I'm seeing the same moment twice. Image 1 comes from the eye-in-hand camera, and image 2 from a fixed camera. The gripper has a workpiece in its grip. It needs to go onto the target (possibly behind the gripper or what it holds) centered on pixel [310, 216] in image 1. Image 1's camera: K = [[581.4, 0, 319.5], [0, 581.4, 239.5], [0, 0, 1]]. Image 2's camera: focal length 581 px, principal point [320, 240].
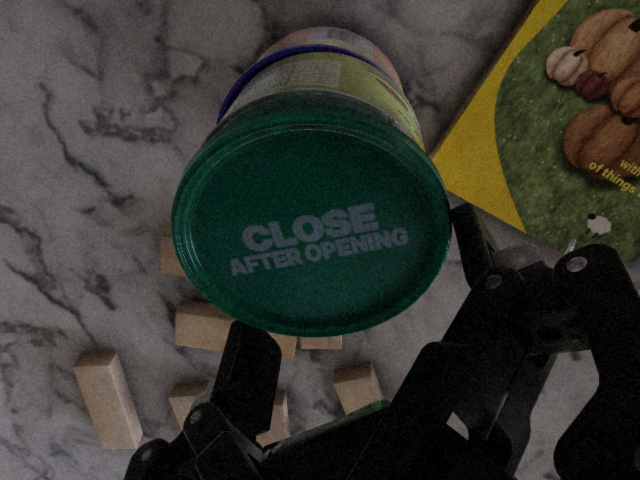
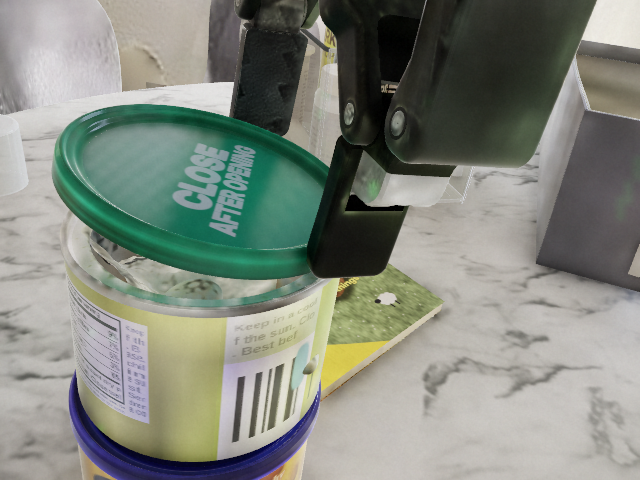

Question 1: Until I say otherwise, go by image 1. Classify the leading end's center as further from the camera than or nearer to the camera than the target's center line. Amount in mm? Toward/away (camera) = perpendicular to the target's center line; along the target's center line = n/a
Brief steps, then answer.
Image 1: leading end at [311, 229], target at [310, 216]
Image 2: leading end at [211, 189], target at [210, 222]
Let g be the gap along the axis, d the offset away from image 1's camera, and s the offset to the right in image 1
s ≈ 1.2 mm
In image 1 it looks 4.0 mm out along the axis: 0.43 g + 0.9 d - 0.01 s = 4.0
In image 2 it looks 9.8 mm out along the axis: 0.87 g - 0.25 d + 0.43 s = 9.8
Solving: g = 10.5 mm, d = -0.6 mm
Answer: 0.6 mm nearer
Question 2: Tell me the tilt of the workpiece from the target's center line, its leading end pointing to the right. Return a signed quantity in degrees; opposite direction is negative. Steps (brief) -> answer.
Leading end at [311, 229]
10 mm back along its center line: [311, 249]
If it were straight, that would be at [309, 244]
The difference has a component of 2.6 px to the right
At about 3.28 px/mm, that's 2.6 / 3.28 = 0.8 mm
Its rear end leans asin(0.8 / 10) = 5° that way, so its leading end points to the left
Answer: -5
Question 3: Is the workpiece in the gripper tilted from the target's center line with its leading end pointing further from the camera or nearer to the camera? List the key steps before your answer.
Leading end at [311, 229]
10 mm back along its center line: [311, 249]
If it were straight, that would be at [309, 244]
The difference has a component of 5.2 px further from the camera
At about 2.88 px/mm, that's 5.2 / 2.88 = 1.8 mm
Its rear end leans asin(1.8 / 10) = 10° that way, so its leading end points nearer to the camera
Answer: nearer
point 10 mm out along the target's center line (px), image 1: [307, 229]
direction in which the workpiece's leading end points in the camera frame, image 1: [0.01, -0.62, 0.78]
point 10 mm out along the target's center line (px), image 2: [211, 193]
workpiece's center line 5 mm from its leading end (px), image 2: [215, 175]
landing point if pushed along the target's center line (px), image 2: [211, 220]
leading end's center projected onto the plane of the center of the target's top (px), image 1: [314, 215]
